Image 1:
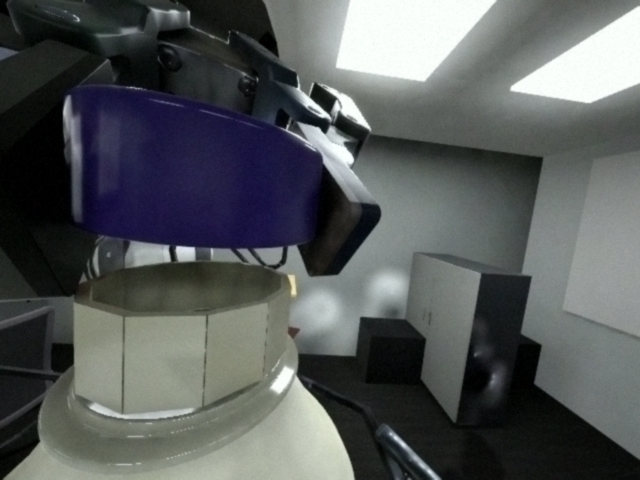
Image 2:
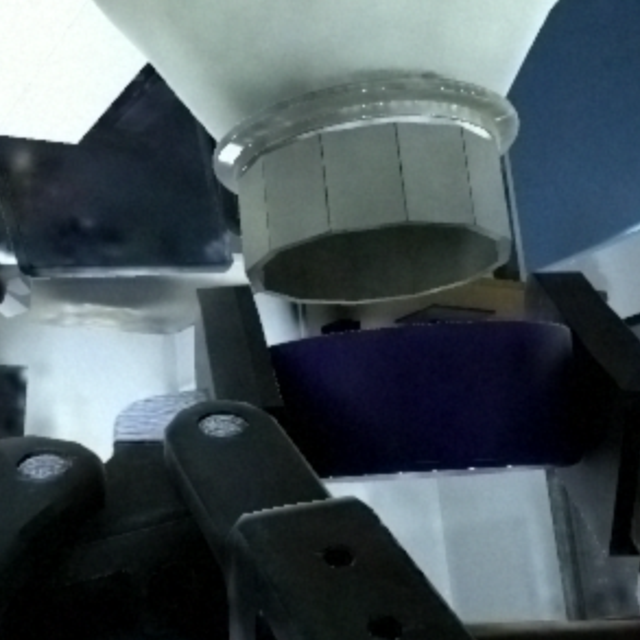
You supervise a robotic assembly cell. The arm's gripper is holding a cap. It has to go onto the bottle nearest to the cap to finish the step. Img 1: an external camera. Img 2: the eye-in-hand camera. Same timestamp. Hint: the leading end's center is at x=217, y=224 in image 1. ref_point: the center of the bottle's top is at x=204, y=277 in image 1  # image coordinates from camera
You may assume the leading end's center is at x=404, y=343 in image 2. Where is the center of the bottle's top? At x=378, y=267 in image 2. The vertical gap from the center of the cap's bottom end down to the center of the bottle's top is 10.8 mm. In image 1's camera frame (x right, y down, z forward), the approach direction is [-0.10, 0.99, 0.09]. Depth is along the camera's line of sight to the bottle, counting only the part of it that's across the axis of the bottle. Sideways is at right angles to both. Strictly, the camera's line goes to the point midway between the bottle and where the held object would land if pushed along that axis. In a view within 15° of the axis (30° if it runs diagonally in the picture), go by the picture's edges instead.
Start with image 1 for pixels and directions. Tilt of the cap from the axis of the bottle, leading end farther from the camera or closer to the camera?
farther
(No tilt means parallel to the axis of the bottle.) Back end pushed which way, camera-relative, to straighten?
Away from the camera.
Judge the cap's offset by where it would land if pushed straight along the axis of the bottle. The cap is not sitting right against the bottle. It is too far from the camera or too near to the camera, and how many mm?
Too far from the camera, by 1 mm.
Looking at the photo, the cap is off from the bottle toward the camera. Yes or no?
No
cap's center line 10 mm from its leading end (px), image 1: x=220, y=174
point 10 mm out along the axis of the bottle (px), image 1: x=206, y=228
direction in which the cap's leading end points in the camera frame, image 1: [-0.14, 0.97, 0.19]
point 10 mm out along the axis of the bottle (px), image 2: x=386, y=340
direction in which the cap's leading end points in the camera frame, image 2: [-0.05, -0.98, 0.19]
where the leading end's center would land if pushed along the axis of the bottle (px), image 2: x=394, y=263
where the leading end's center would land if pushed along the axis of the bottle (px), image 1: x=214, y=275
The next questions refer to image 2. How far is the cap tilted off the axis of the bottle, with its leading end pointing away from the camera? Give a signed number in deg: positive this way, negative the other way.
-6.0
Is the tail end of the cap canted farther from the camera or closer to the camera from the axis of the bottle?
farther
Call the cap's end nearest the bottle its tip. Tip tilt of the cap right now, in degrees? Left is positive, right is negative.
-1.8°
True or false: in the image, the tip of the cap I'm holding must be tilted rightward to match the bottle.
False
